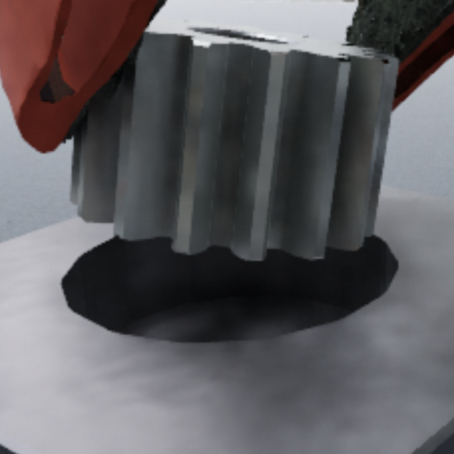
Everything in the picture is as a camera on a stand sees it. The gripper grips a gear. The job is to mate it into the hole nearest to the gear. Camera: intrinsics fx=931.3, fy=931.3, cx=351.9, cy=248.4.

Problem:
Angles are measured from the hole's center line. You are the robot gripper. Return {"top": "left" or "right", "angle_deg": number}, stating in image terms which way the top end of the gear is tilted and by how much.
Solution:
{"top": "right", "angle_deg": 9.7}

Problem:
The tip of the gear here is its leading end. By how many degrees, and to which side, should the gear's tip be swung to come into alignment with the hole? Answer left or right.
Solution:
9.7 degrees, right

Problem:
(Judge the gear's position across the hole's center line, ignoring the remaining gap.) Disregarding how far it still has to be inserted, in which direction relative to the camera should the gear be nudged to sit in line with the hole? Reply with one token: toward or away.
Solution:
toward

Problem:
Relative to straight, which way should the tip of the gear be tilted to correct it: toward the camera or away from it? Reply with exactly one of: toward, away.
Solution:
away

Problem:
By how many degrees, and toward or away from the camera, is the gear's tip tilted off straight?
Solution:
4.6 degrees, toward the camera.
